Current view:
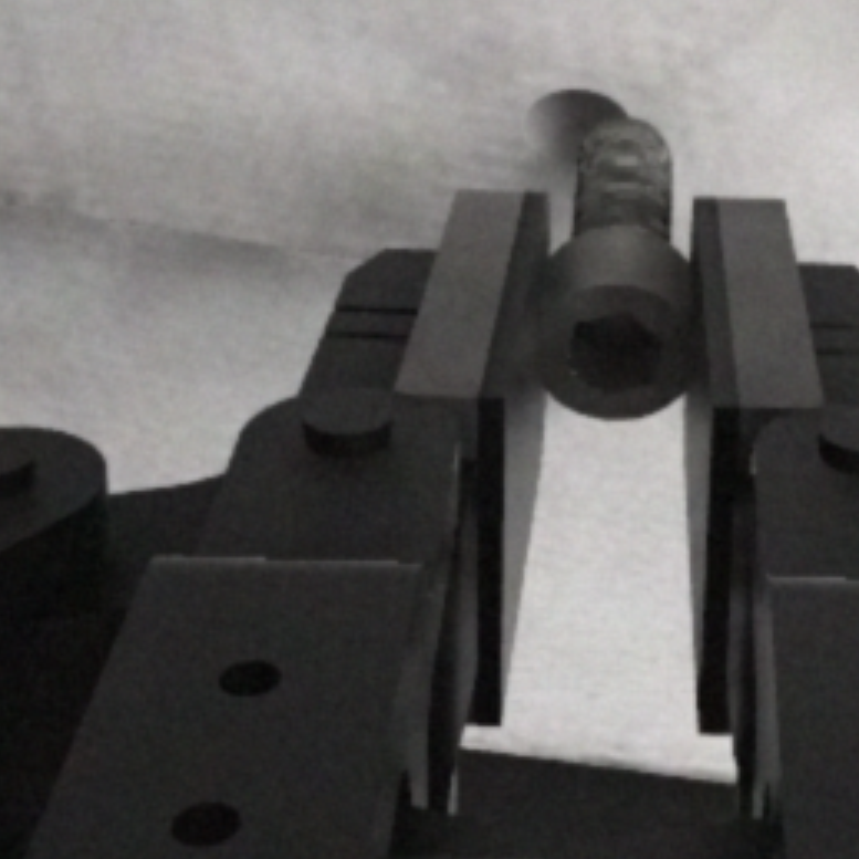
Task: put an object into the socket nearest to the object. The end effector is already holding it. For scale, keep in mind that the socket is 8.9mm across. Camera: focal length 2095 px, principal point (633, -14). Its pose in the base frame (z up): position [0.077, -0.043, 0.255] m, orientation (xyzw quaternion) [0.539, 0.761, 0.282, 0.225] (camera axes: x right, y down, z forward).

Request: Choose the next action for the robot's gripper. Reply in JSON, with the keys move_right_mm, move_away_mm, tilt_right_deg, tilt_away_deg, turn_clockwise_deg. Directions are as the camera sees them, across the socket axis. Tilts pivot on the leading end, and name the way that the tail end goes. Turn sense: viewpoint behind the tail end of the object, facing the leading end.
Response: {"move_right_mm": -4.3, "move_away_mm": -0.2, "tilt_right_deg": 0, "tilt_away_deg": 16, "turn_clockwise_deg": 0}

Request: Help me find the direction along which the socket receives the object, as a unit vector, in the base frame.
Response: [0.00, 0.00, -1.00]

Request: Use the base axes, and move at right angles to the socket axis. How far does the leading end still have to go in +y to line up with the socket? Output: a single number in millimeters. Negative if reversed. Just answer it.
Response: -4

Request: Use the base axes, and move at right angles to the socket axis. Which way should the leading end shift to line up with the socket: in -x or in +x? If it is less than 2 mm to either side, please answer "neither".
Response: neither

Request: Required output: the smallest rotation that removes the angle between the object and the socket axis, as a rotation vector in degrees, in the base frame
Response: [-5, 16, 0]

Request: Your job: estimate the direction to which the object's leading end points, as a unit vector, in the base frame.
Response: [0.27, 0.08, -0.96]
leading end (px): (625, 158)
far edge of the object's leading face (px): (622, 198)
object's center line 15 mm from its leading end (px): (620, 256)
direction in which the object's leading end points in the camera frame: [0.03, -0.44, 0.90]
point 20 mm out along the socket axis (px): (562, 313)
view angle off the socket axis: 46°
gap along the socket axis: 3 mm
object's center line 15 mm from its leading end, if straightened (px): (618, 297)
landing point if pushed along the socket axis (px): (627, 133)
